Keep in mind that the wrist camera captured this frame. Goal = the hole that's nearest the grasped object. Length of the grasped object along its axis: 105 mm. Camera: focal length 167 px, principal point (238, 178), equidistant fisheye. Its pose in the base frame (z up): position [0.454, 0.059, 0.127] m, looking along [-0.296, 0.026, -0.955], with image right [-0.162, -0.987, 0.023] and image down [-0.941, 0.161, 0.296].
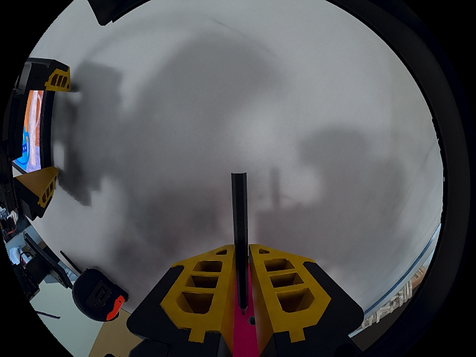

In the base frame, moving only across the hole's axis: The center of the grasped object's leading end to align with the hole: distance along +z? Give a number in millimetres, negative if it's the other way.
3.5

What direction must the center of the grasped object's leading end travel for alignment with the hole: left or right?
right

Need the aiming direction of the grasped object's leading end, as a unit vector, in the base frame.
[-0.98, 0.13, 0.16]

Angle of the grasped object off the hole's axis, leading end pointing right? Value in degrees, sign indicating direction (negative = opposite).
1.4

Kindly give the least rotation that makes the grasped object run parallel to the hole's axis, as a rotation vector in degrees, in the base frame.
[-1, -9, 0]

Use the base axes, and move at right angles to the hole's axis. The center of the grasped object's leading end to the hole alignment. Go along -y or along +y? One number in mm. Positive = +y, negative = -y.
-7.7

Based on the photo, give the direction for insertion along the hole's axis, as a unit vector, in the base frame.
[-0.99, 0.14, 0.00]

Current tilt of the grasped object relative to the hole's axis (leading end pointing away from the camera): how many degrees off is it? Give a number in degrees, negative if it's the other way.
-9.3

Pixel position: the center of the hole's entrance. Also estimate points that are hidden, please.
(254, 320)

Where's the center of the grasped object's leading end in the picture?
(243, 314)

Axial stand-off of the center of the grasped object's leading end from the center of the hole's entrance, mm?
4.8 mm

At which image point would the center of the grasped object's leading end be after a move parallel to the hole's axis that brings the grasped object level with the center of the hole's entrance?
(243, 317)
